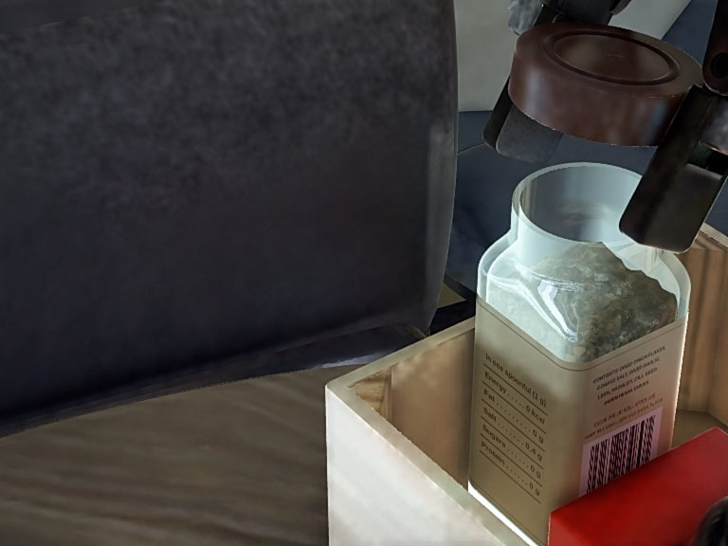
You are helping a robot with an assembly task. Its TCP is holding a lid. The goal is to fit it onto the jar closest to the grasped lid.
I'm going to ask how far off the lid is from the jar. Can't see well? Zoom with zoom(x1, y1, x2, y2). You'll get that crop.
zoom(418, 40, 728, 350)
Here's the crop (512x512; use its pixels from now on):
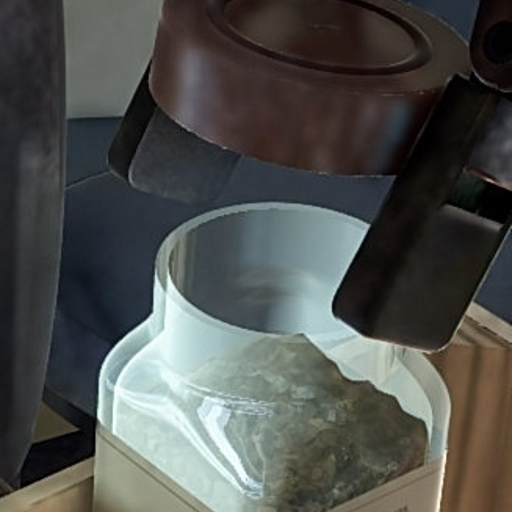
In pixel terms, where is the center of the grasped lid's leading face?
(301, 109)
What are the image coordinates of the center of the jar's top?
(284, 270)
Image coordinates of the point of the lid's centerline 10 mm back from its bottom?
(316, 43)
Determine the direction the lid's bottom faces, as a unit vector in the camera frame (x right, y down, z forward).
[-0.14, 0.87, 0.48]
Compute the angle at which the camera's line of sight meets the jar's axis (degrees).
57
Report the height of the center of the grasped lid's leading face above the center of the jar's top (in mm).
31
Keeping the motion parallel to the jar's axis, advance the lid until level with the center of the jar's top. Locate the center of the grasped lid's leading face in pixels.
(285, 290)
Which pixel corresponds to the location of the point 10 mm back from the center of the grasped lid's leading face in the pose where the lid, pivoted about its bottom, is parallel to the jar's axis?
(307, 46)
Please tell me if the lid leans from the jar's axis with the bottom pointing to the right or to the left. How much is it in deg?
7° left
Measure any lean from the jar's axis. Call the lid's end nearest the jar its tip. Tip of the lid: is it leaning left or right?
Left.
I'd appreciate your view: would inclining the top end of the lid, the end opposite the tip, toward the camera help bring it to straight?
Yes
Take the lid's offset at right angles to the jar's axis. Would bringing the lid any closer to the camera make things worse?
Yes
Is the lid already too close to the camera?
Yes
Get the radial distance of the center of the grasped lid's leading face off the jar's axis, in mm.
6
